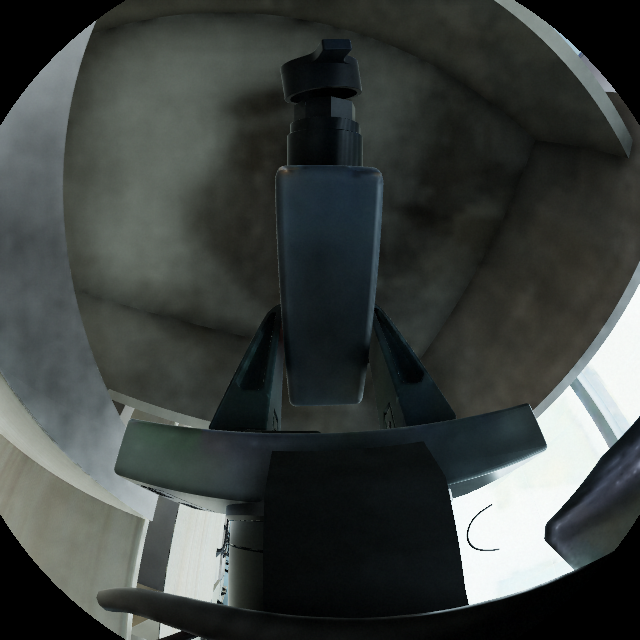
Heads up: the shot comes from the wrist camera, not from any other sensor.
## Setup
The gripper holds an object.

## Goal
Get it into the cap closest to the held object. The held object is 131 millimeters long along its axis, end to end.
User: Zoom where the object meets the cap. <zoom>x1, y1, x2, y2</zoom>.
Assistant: <zoom>170, 60, 450, 340</zoom>
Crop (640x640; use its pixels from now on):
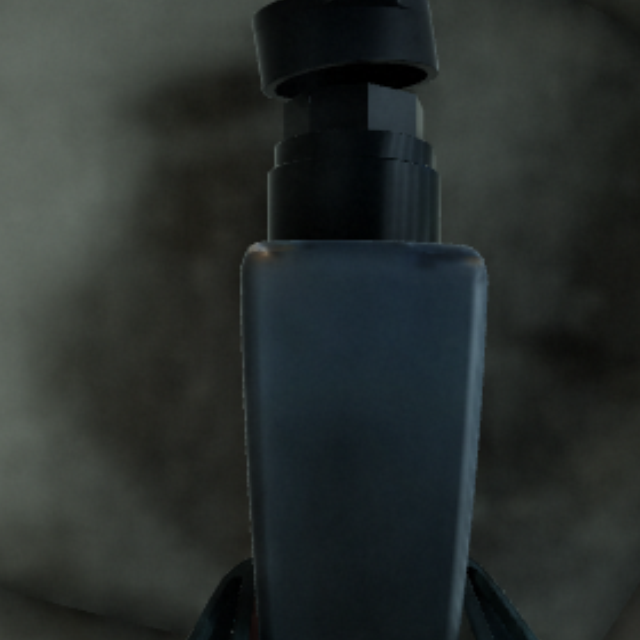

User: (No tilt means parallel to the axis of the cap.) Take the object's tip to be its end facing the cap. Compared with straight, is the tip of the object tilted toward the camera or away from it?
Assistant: The tip is tilted 7° away from the camera.

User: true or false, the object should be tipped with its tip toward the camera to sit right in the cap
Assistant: true

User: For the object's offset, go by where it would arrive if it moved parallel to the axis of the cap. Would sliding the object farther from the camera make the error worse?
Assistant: Yes

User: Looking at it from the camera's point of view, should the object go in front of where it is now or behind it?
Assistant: front

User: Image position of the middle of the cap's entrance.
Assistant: (351, 82)

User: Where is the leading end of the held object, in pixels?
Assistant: (354, 105)

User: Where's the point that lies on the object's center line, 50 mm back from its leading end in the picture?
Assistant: (353, 361)

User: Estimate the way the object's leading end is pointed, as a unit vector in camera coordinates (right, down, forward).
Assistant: [0.00, -0.88, -0.48]

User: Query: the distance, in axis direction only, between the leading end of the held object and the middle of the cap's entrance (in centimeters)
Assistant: 0.38 cm

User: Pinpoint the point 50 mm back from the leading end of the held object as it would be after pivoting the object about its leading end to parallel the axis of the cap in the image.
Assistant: (385, 355)

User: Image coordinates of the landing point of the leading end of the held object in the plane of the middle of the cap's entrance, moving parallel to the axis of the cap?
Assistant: (352, 86)
